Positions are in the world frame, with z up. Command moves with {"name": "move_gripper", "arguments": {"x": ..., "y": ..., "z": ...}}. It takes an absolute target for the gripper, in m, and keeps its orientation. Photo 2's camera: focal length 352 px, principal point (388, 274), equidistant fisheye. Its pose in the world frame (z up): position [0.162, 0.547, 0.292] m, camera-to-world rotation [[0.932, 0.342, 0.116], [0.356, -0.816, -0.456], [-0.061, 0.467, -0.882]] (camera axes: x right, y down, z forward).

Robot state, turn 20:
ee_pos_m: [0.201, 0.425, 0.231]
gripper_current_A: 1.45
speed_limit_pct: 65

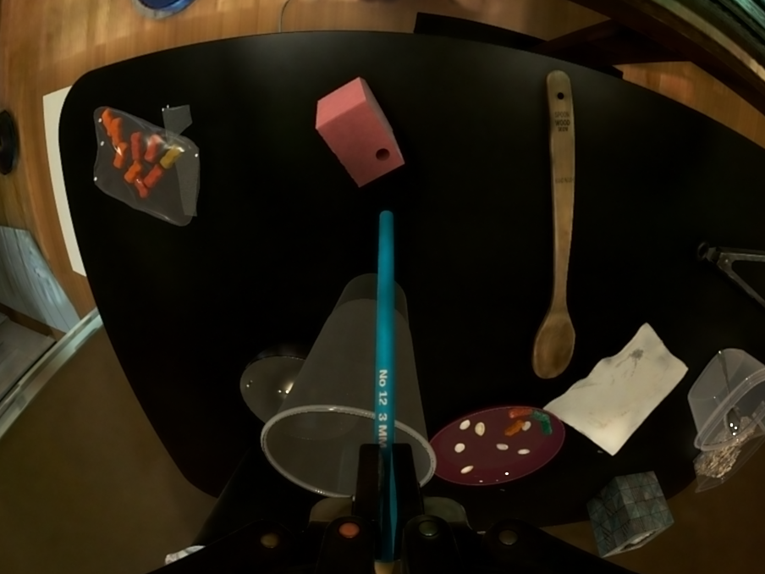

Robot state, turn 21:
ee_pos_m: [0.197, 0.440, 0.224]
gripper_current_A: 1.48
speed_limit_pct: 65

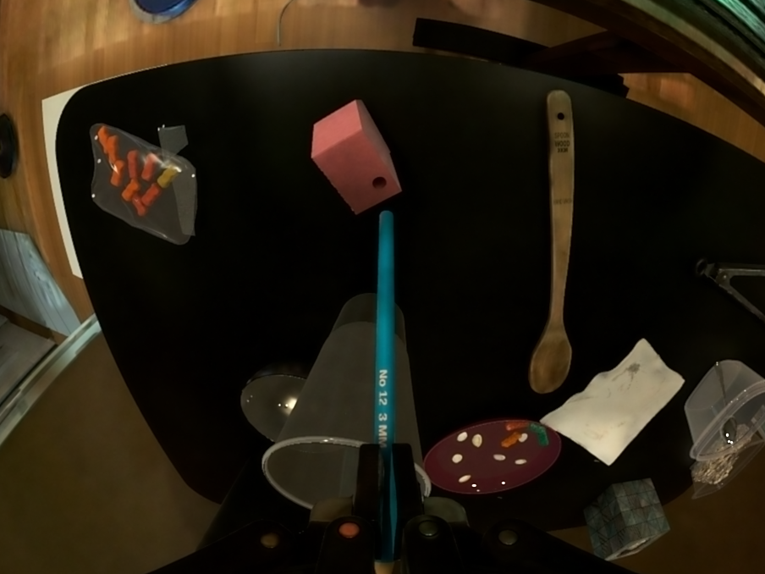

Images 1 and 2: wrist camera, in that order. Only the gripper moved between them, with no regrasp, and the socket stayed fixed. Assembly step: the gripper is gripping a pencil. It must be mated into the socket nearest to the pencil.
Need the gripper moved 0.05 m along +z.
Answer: {"name": "move_gripper", "arguments": {"x": 0.197, "y": 0.440, "z": 0.274}}
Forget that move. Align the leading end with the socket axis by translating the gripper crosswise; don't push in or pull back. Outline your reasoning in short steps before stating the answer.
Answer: Now at [0.197, 0.440, 0.224]
Move by [-0.001, 0.001, 0.001]
x: 0.197 - 0.001 = 0.196
y: 0.440 + 0.001 = 0.441
z: 0.224 + 0.001 = 0.225
Final answer: {"name": "move_gripper", "arguments": {"x": 0.196, "y": 0.441, "z": 0.225}}
